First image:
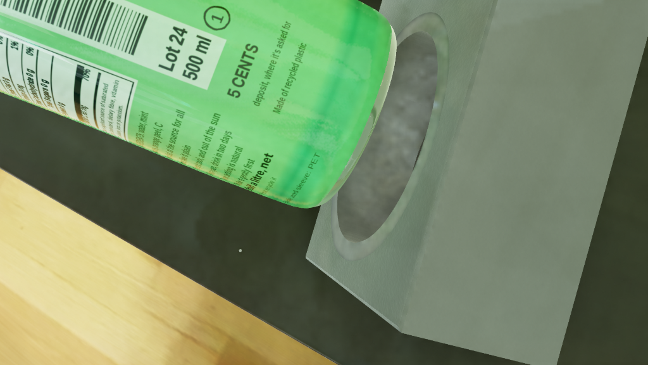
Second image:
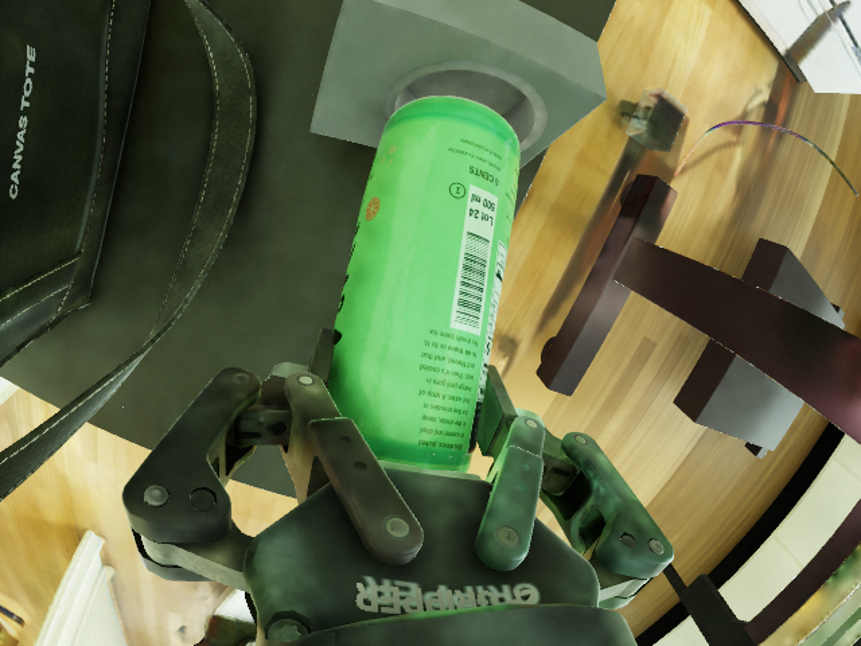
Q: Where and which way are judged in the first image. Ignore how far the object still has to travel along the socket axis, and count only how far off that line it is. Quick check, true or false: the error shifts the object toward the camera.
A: False
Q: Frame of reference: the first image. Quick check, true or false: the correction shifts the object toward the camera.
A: True
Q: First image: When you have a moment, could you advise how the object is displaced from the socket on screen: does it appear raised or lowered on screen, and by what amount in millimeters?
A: Raised, 3 mm
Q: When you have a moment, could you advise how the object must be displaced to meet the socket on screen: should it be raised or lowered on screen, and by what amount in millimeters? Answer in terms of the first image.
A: Lowered, 3 mm
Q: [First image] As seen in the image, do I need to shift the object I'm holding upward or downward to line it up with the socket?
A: downward
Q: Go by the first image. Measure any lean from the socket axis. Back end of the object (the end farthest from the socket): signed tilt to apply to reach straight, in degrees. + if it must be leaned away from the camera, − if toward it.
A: -3°
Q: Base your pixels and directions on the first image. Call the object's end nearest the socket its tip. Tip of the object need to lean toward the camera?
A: No
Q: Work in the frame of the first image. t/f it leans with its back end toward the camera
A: false
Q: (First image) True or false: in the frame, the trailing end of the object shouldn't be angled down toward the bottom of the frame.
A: False
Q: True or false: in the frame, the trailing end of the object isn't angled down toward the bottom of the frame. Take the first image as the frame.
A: True
